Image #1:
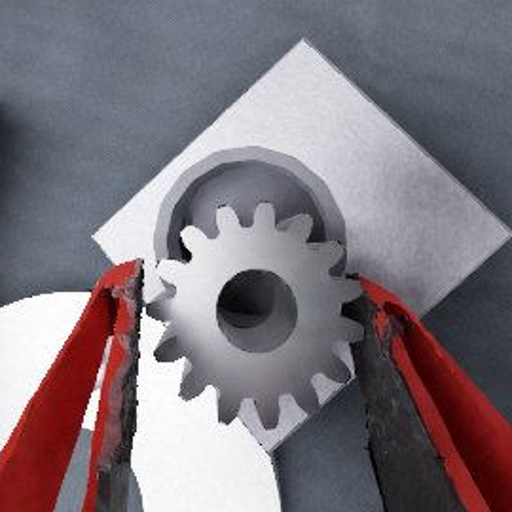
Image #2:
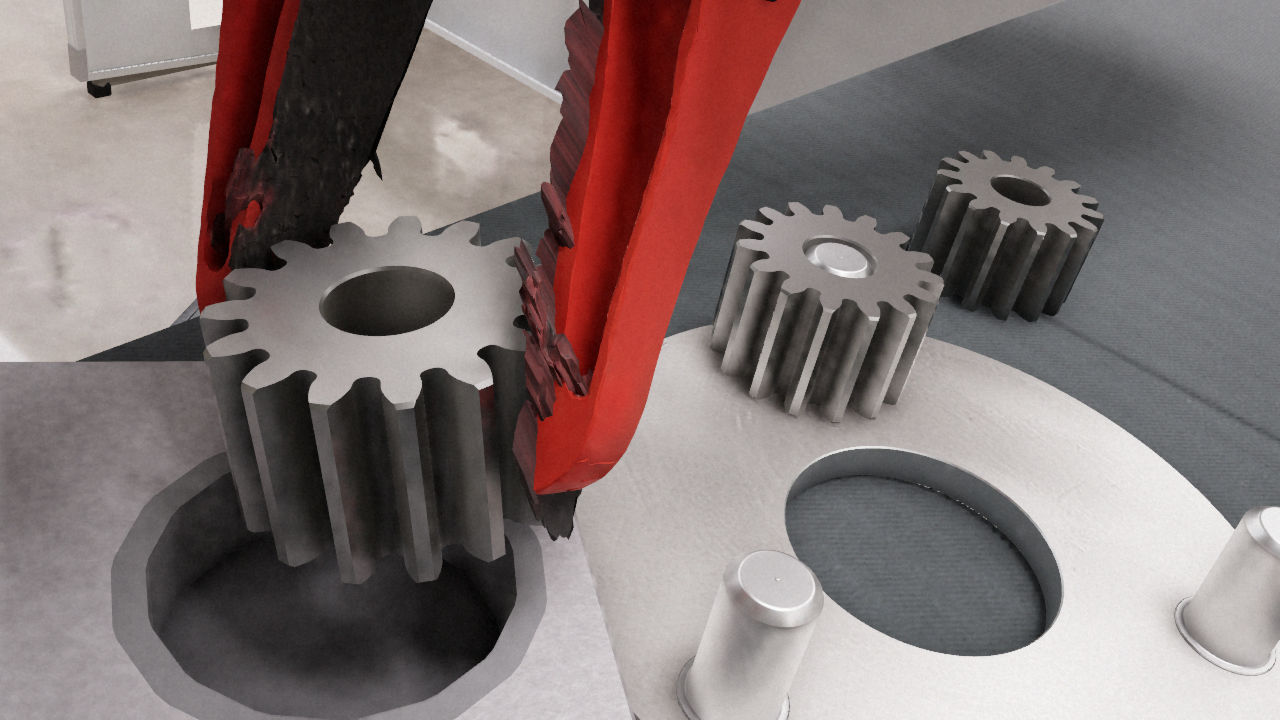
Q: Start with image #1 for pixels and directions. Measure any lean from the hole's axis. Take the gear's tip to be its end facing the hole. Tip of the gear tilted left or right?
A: Left
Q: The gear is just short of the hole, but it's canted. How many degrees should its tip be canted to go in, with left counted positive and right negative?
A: -10°
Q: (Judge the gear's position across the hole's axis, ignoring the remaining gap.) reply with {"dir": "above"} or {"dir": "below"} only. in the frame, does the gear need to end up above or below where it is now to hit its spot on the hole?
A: {"dir": "above"}
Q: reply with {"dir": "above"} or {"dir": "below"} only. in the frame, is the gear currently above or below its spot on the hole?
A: {"dir": "below"}
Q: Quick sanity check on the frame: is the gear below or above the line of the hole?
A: Below
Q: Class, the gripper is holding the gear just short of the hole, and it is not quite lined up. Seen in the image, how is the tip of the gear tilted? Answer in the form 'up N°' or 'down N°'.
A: down 3°
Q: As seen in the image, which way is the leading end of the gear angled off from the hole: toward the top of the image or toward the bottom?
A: bottom
